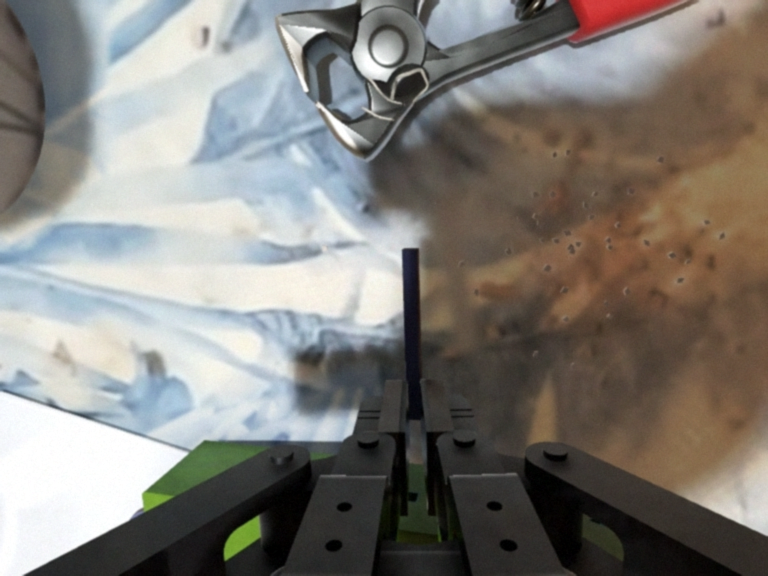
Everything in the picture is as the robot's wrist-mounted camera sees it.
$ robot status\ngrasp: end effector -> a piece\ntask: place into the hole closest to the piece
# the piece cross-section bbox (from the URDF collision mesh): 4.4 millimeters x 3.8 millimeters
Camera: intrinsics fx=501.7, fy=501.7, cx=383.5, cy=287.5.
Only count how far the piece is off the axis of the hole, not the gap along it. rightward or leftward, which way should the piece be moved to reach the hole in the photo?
leftward
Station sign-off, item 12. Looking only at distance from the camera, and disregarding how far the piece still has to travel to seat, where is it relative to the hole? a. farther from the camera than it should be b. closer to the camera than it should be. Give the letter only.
a
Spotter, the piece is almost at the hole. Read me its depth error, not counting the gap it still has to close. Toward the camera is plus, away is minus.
-2.6 mm
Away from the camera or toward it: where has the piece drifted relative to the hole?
Away from it
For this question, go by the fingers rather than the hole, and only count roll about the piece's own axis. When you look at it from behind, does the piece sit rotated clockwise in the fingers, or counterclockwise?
clockwise
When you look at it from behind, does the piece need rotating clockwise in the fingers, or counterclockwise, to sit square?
counterclockwise
